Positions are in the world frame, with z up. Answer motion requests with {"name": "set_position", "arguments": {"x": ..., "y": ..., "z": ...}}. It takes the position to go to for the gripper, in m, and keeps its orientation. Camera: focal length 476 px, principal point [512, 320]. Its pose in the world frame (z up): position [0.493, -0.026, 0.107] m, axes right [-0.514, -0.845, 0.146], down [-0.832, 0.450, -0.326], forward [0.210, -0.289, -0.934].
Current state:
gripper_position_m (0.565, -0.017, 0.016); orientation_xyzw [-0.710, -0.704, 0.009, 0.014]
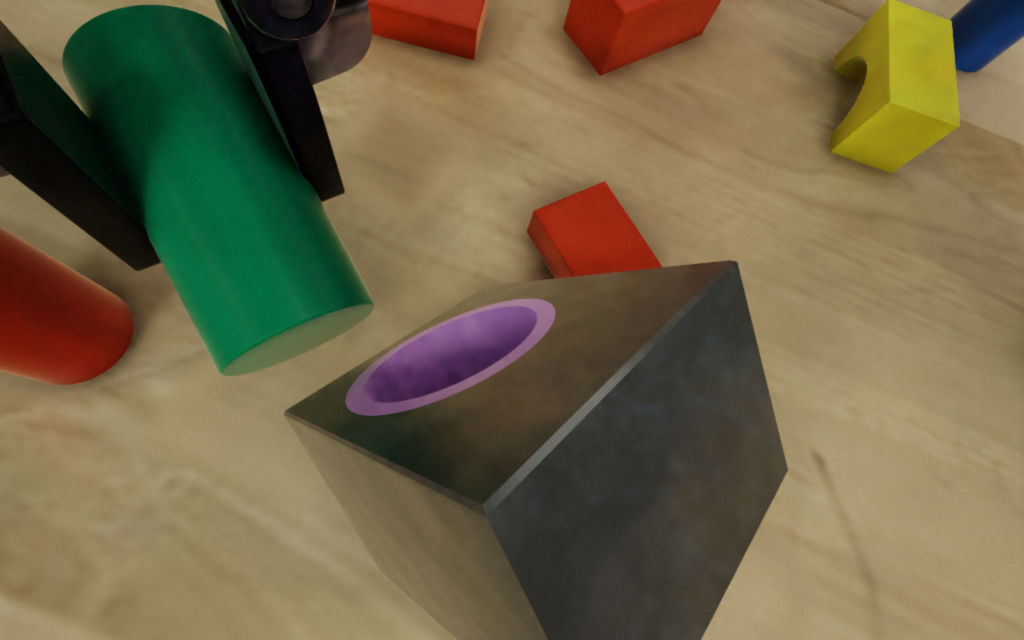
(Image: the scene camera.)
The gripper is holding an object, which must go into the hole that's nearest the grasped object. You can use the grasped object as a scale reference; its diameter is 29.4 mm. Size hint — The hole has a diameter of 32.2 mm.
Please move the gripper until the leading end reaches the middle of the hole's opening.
{"name": "set_position", "arguments": {"x": 0.548, "y": -0.039, "z": 0.026}}

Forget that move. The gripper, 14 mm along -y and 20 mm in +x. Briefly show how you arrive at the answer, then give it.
Now at (0.565, -0.017, 0.016)
Move by (0.020, -0.014, 0.000)
x: 0.565 + 0.020 = 0.585
y: -0.017 - 0.014 = -0.031
z: 0.016 + 0.000 = 0.016
So: {"name": "set_position", "arguments": {"x": 0.585, "y": -0.031, "z": 0.016}}
